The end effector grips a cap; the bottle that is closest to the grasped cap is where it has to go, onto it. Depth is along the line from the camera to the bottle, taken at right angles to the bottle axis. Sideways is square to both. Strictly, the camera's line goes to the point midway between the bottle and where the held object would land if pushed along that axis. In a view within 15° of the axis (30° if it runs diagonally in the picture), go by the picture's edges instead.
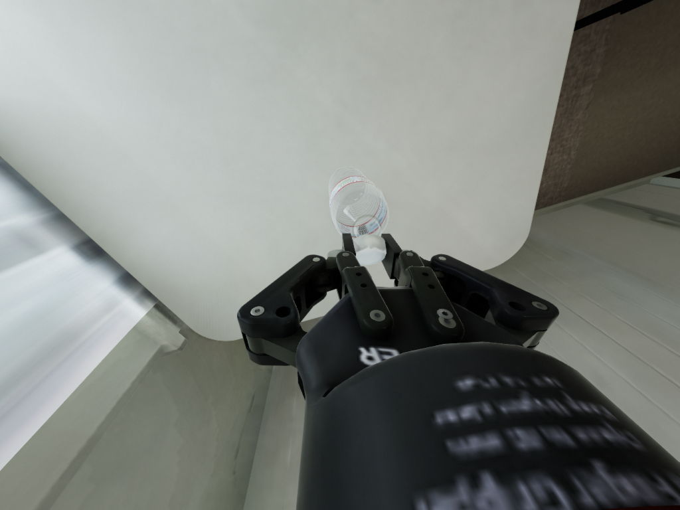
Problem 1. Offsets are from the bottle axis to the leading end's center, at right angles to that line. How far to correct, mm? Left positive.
-5 mm
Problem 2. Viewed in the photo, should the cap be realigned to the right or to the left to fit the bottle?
Right
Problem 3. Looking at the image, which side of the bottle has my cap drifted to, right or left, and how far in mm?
Left, 5 mm
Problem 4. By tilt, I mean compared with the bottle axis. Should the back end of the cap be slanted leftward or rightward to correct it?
It should be slanted rightward.
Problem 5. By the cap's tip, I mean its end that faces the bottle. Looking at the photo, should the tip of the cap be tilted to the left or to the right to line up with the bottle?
To the left.
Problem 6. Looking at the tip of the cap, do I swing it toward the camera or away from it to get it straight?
Away
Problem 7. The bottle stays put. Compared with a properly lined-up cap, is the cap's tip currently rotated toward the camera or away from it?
The tip is rotated 24° toward the camera.
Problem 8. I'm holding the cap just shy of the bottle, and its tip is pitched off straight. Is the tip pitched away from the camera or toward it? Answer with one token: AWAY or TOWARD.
TOWARD
